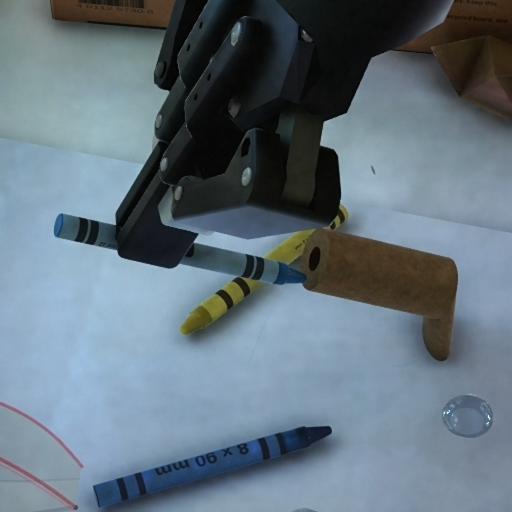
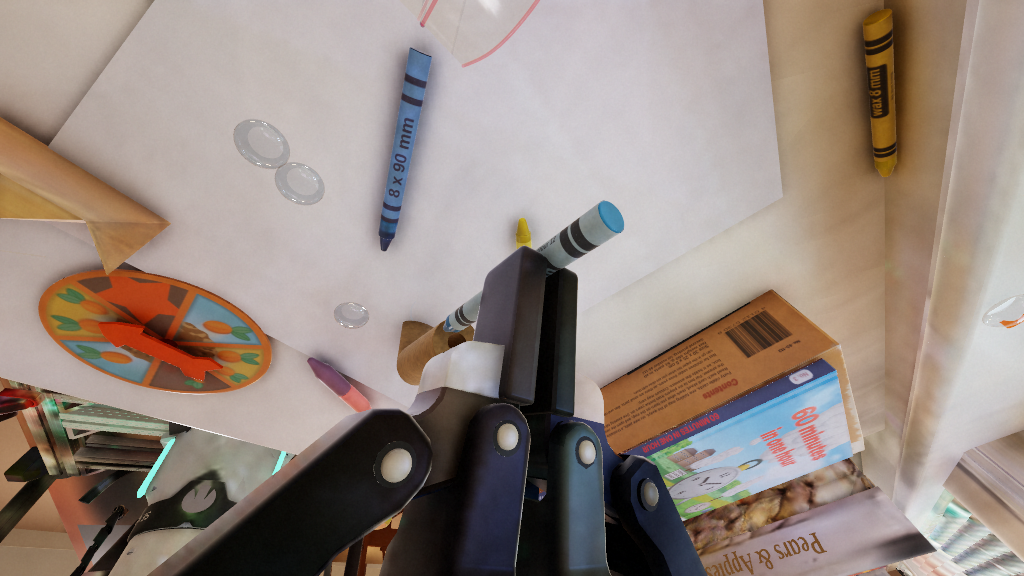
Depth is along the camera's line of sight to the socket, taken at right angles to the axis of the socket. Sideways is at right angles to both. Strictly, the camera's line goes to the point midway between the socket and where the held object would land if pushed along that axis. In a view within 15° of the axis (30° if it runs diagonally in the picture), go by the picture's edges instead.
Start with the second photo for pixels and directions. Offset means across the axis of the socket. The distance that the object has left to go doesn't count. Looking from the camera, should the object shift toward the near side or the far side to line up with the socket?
Far side

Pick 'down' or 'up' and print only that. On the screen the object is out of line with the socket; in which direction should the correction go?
down
